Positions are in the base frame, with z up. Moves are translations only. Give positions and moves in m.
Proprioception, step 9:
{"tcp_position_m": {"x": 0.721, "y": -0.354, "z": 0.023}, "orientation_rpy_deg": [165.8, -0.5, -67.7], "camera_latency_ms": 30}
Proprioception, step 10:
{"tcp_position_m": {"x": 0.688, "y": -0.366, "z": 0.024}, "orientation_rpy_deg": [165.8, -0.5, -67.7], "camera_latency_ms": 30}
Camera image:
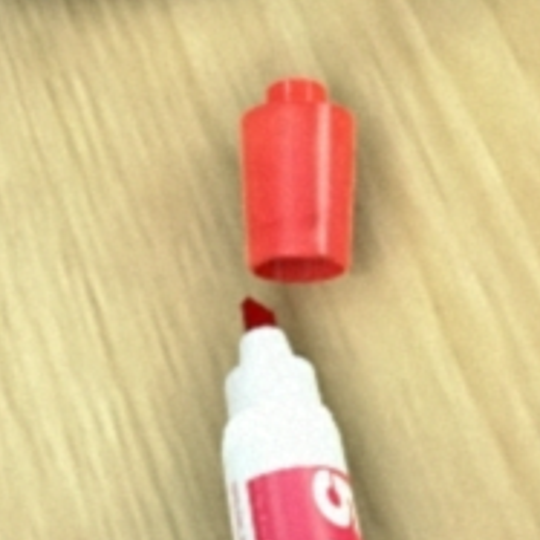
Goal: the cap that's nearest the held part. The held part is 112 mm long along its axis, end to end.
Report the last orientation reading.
[165.8, -0.5, -67.7]
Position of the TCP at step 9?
{"x": 0.721, "y": -0.354, "z": 0.023}
